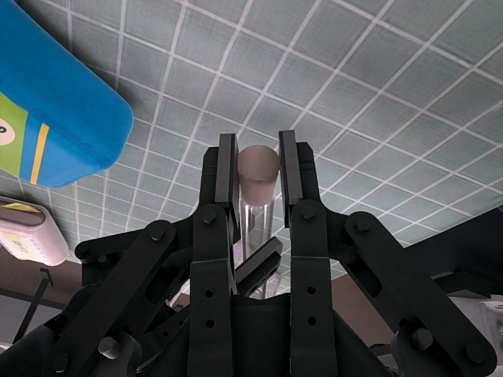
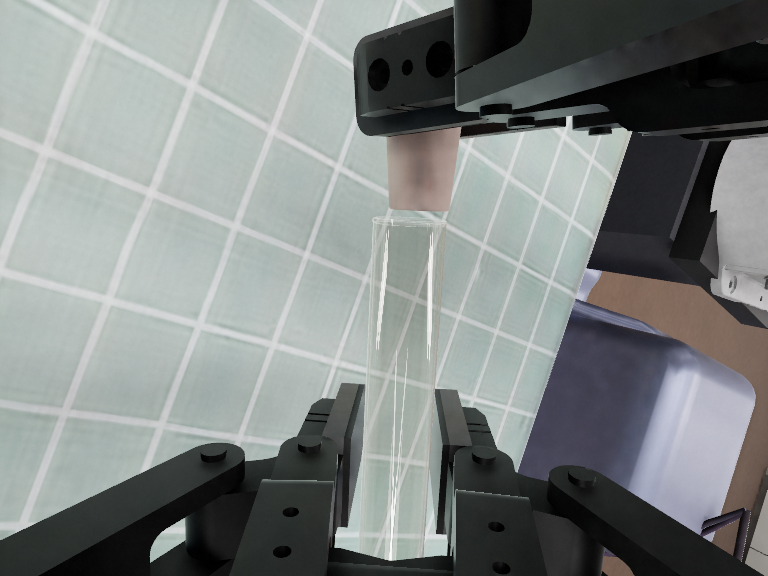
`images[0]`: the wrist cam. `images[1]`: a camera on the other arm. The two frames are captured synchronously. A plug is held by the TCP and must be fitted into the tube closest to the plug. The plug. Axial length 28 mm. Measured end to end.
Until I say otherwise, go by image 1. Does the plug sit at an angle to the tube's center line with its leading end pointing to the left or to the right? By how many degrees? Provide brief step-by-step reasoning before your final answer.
Leading end at [257, 194]
20 mm back along its center line: [258, 171]
If it were straight, that would be at [257, 171]
The difference has a component of 0.1 px to the right
At about 2.19 px/mm, that's 0.1 / 2.19 = 0.0 mm
Its back end leans asin(0.0 / 20) = 0° that way
Answer: 0°

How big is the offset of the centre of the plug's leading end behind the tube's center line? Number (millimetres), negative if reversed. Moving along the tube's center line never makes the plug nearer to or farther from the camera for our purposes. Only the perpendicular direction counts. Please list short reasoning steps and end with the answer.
Image 1: leading end at [257, 194], tube at [256, 191]
Image 2: leading end at [419, 210], tube at [409, 219]
Let g be the gap along the axis, d the offset away from image 1's camera, and s the offset to the right in image 1
s ≈ 0.3 mm
In image 1 it looks -1.1 mm out along the axis: 0.51 g + 0.86 d = -1.1
In image 2 it looks 2.4 mm out along the axis: 1.0 g + 0.03 d + 0.04 s = 2.4
Solving: g = 2.5 mm, d = -2.7 mm
Answer: -2.7

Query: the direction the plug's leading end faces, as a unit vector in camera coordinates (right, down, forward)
[0.00, 0.53, 0.85]

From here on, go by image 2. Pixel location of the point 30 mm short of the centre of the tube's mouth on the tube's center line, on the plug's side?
[416, 98]

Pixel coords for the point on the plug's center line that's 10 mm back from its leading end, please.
[421, 170]

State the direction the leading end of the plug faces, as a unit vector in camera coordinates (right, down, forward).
[-0.04, 0.99, 0.17]

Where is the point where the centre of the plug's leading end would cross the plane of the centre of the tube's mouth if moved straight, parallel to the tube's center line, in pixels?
[418, 220]

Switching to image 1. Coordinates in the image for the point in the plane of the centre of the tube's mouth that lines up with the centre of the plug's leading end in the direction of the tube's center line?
[257, 196]
